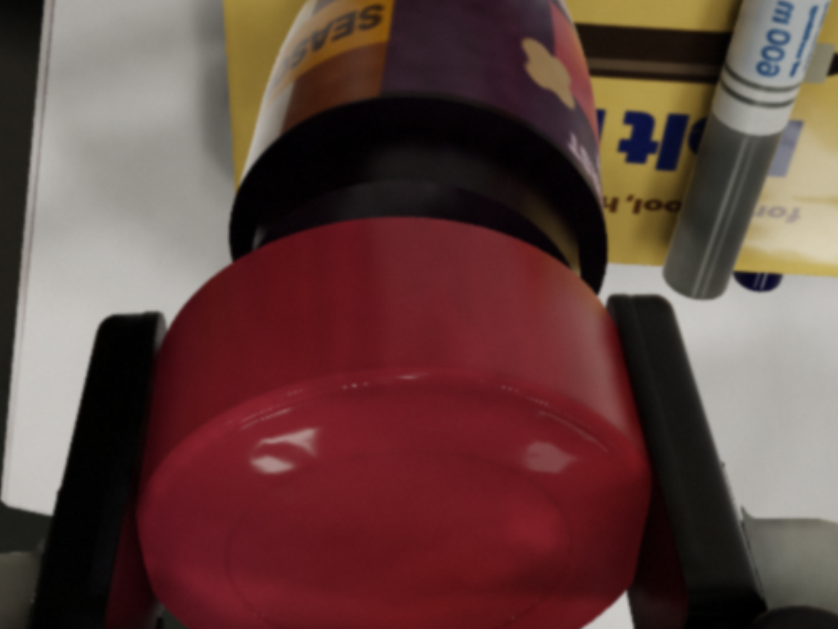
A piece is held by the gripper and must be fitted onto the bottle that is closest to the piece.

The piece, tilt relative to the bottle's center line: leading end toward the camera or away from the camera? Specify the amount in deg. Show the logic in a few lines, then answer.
Leading end at (391,392)
20 mm back along its center line: (399,553)
If it were straight, that would be at (373,550)
The difference has a component of 1.7 px away from the camera
At about 6.4 px/mm, that's 1.7 / 6.4 = 0.3 mm
Its rear end leans asin(0.3 / 20) = 1° that way, so its leading end points toward the camera
Final answer: Toward, 1 degree

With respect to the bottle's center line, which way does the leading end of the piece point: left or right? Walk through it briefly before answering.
Leading end at (391,392)
20 mm back along its center line: (399,553)
If it were straight, that would be at (373,550)
The difference has a component of 25.9 px right
At about 10.7 px/mm, that's 25.9 / 10.7 = 2.4 mm
Its rear end leans asin(2.4 / 20) = 7° that way, so its leading end points left
Final answer: Left

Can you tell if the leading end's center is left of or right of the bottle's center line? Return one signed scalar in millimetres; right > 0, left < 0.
-1.4

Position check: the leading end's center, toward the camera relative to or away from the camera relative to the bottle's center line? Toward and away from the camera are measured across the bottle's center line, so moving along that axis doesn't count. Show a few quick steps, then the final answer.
Leading end at (391,392), bottle at (410,317)
Gap along the axis ≈ 19.4 mm
Pushed straight on, it lands at (404,273)
Its miss has a component of 43.1 px toward the camera
Scale that way ≈ 6.07 px/mm
Offset = 43.1 / 6.07 = 7.1 mm
Final answer: Toward

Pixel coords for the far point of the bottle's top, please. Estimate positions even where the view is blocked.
(398,430)

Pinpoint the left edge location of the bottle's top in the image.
(239,299)

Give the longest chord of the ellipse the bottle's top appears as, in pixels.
340 px

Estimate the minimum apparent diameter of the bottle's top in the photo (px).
249 px

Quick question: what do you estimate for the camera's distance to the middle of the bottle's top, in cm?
14.4 cm

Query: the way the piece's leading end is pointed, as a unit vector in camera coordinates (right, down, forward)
[-0.06, -0.65, 0.76]

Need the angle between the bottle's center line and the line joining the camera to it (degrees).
44 degrees

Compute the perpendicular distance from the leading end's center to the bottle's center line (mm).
7.2 mm
